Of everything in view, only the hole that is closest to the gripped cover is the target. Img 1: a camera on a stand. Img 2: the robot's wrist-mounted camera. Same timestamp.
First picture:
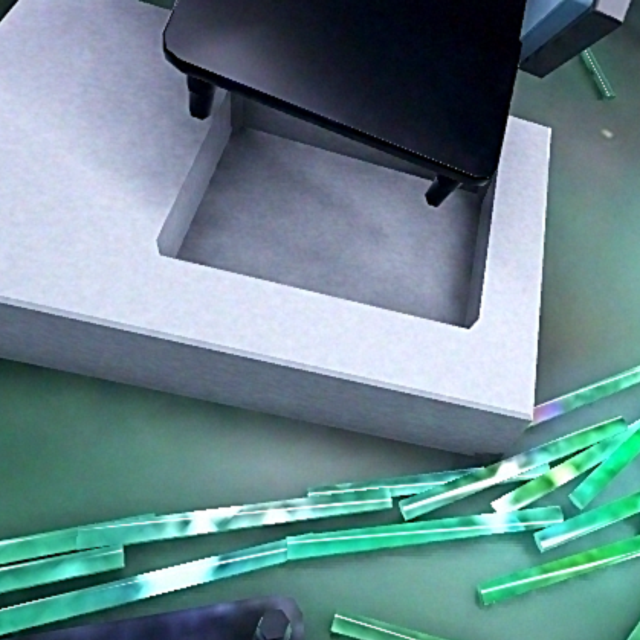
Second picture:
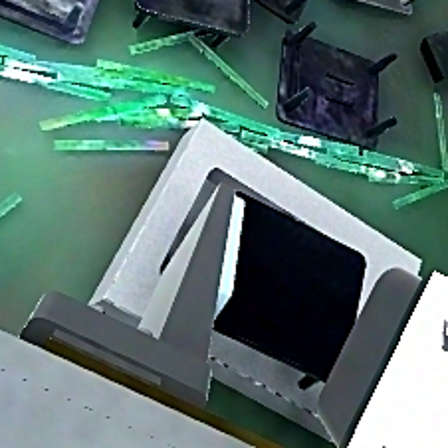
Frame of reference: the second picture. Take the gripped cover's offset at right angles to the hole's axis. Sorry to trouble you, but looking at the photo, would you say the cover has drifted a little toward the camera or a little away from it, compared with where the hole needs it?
toward
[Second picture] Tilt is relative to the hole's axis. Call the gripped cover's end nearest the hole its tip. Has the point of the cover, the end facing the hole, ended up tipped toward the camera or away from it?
Toward the camera
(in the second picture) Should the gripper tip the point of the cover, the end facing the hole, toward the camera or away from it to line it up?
Away from it
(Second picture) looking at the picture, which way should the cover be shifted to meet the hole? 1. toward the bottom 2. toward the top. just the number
2
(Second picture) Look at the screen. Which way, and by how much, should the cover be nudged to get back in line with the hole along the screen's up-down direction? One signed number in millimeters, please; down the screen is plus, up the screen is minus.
-14 mm
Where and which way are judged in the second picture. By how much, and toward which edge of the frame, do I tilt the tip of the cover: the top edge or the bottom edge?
15° toward the top edge
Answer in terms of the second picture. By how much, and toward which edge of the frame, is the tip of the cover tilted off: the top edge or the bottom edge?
15° toward the bottom edge
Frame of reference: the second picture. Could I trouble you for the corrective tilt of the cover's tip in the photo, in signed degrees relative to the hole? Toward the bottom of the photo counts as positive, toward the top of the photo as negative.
-15°
